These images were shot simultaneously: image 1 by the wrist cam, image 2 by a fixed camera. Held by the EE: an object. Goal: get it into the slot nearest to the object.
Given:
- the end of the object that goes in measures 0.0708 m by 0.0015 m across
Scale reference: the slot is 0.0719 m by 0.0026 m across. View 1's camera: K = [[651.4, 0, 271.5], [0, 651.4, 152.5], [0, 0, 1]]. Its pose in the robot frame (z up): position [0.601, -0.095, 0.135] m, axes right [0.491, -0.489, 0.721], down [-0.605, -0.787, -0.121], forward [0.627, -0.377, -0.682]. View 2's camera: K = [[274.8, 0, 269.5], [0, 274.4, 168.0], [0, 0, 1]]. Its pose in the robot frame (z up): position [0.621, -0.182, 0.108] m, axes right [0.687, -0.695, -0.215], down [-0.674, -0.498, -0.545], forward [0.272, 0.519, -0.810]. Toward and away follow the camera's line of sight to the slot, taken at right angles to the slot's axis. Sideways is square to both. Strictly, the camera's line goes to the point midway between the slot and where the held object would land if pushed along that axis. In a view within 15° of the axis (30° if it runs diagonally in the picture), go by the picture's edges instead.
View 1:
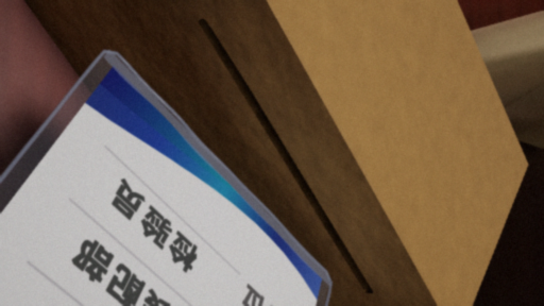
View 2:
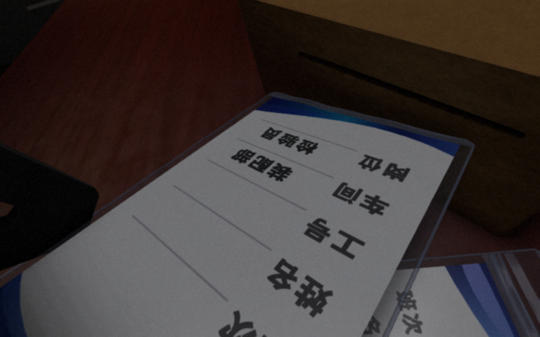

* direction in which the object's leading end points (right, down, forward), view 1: [0.24, -0.64, 0.73]
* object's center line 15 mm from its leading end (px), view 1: [209, 226]
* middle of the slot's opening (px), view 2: [386, 85]
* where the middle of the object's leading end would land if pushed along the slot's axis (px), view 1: [250, 151]
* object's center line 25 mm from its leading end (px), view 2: [312, 152]
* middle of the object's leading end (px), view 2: [353, 111]

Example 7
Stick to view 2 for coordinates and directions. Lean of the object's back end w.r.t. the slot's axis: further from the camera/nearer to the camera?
nearer

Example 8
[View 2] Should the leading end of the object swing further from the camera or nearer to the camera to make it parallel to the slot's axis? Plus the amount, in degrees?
nearer, 16 deg

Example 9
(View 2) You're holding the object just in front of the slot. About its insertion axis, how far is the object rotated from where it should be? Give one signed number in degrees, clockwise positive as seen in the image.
-6°

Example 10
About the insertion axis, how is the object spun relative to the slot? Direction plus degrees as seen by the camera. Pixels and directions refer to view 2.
CCW 6°
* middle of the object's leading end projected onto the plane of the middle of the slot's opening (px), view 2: [366, 98]
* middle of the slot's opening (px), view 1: [294, 170]

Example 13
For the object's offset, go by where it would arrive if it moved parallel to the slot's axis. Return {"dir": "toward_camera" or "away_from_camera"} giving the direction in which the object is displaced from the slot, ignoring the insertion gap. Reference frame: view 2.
{"dir": "away_from_camera"}

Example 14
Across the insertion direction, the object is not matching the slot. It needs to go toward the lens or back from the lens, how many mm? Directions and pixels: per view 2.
Toward the lens, 10 mm.
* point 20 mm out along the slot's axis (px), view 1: [244, 236]
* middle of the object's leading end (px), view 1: [232, 172]
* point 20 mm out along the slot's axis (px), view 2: [346, 126]

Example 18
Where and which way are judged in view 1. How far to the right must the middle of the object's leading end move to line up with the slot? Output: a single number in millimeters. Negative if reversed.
10

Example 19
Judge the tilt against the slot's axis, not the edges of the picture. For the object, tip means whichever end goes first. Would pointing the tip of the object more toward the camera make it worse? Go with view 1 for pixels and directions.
No

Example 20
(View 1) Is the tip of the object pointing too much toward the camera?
No
